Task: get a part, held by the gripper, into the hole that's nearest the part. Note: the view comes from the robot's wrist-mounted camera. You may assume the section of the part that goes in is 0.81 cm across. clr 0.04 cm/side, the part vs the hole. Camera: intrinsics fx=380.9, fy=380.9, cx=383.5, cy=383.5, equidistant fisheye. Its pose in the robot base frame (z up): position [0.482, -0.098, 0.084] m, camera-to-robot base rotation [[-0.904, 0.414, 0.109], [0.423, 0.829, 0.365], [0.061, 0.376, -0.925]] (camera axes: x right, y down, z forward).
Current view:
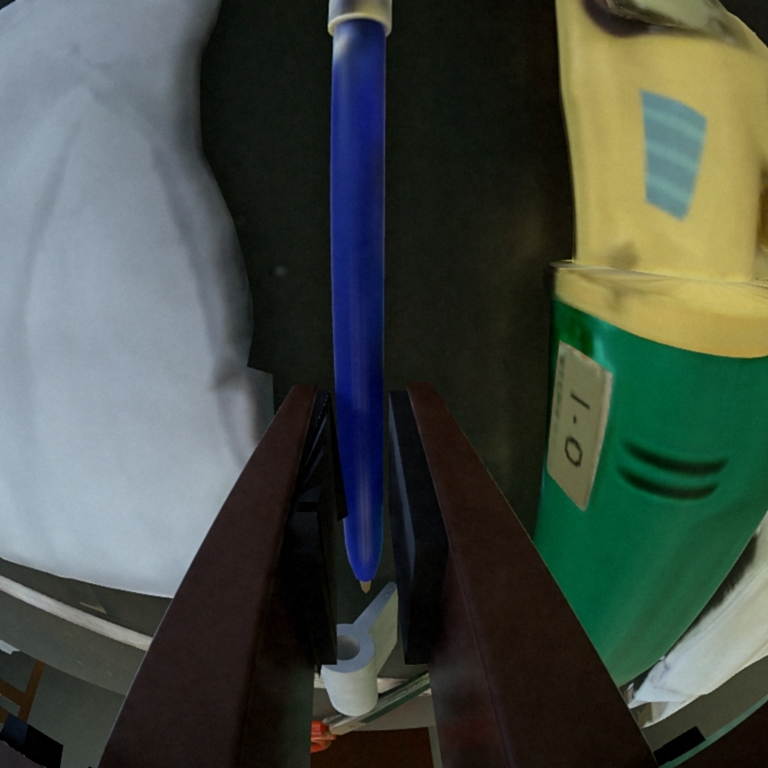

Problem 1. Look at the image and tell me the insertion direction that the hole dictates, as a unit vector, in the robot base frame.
[0.42, 0.91, 0.00]

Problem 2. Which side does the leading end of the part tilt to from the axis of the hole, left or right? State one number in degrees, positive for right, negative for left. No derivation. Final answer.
-1

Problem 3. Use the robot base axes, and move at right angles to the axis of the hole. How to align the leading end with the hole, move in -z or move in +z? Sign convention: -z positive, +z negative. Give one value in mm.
-5.1

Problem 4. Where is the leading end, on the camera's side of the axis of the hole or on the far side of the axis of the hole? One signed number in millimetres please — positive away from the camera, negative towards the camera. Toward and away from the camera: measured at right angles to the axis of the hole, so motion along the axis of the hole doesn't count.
+4.5

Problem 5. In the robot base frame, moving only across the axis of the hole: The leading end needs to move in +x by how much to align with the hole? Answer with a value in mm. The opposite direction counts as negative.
+6.3

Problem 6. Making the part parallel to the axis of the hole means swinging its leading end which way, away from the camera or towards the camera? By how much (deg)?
0 degrees
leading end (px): [366, 593]
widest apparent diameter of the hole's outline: 32 px
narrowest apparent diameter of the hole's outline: 26 px
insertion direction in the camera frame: [0.01, 0.93, 0.38]
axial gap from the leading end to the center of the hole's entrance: 20.2 mm
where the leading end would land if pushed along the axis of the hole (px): [368, 632]
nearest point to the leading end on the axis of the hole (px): [337, 609]
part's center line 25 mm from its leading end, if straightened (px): [361, 523]
